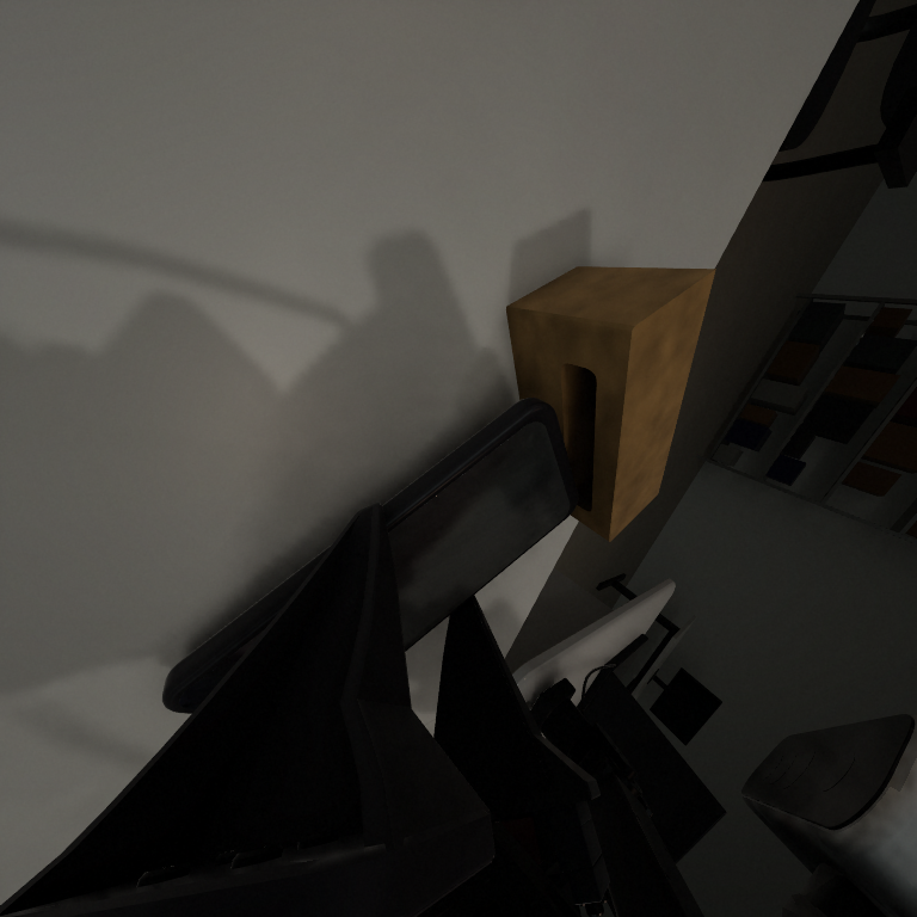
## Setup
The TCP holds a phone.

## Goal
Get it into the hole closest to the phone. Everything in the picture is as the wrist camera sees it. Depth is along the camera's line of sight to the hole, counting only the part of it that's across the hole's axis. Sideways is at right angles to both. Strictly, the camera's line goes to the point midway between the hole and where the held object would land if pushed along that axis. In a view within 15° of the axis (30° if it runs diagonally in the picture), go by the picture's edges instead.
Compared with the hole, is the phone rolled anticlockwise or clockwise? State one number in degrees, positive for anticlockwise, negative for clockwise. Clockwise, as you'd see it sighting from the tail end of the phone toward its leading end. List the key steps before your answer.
Across its leading end, its midline runs from (556, 450) to (571, 460)
Matched to the hole, that would run from (556, 449) to (571, 460)
So it's rolled about 1° anticlockwise
Final answer: 1
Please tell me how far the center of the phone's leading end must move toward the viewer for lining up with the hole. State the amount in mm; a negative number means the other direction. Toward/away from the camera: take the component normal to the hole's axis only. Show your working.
Leading end at (563, 454), hole at (578, 449)
Gap along the axis ≈ 6.9 mm
Pushed straight in, it lands at (574, 446)
Its miss has a component of 0.7 px away from the viewer
Scale that way ≈ 1.34 px/mm
Offset = 0.7 / 1.34 = 0.5 mm
Final answer: 0.5
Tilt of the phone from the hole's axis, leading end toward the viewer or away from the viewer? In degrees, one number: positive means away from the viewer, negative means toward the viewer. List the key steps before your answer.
If it were straight, the phone would be seen about 58° from end-on
It's seen about 70° from end-on
Its tail end leans 70 - 58 = 12° away from the viewer, so its leading end points toward the viewer
Final answer: -12
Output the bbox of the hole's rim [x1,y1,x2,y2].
[560, 361, 597, 514]
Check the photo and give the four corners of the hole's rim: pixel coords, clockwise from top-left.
(560, 361), (597, 371), (591, 514), (566, 498)
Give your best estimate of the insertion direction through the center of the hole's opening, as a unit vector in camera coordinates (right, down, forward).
[0.78, -0.55, 0.30]
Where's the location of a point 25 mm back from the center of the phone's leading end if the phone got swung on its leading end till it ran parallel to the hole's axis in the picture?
(522, 488)
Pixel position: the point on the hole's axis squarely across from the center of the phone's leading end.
(567, 458)
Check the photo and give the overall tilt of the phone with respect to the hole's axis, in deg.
12
